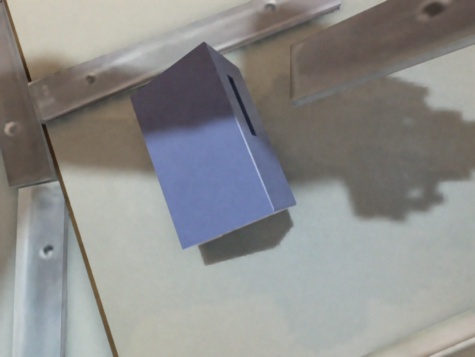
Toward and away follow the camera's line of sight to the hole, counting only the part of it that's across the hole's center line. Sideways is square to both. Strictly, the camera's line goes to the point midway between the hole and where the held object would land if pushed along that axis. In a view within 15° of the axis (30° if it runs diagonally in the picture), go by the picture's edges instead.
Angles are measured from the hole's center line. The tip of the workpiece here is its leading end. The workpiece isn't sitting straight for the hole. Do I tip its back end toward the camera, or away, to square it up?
Away
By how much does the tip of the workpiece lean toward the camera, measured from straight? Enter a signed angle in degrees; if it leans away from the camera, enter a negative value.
-10°
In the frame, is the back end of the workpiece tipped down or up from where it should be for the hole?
down
